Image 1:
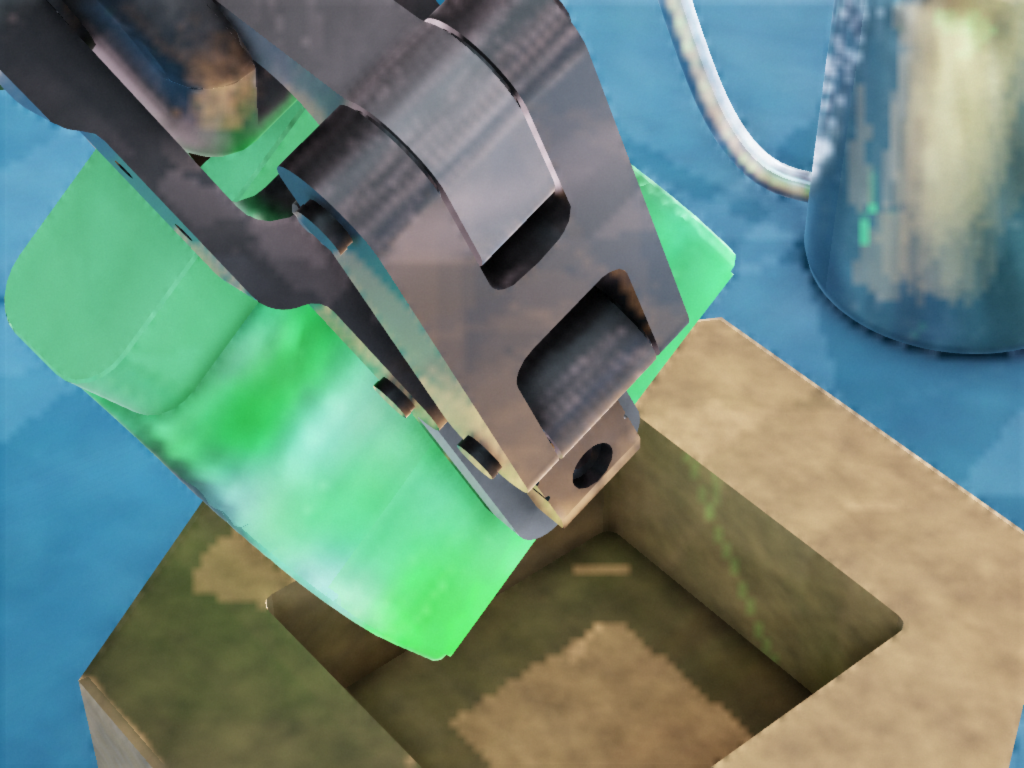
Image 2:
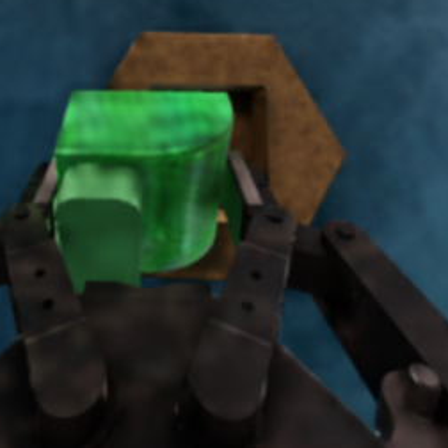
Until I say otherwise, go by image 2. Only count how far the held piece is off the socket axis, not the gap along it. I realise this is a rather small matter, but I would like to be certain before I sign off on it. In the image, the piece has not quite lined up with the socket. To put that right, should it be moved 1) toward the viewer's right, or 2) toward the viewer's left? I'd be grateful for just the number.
1
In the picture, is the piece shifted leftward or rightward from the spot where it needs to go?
It's shifted leftward.
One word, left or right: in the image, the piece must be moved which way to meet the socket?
right
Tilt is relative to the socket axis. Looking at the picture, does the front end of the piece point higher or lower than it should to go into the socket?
higher
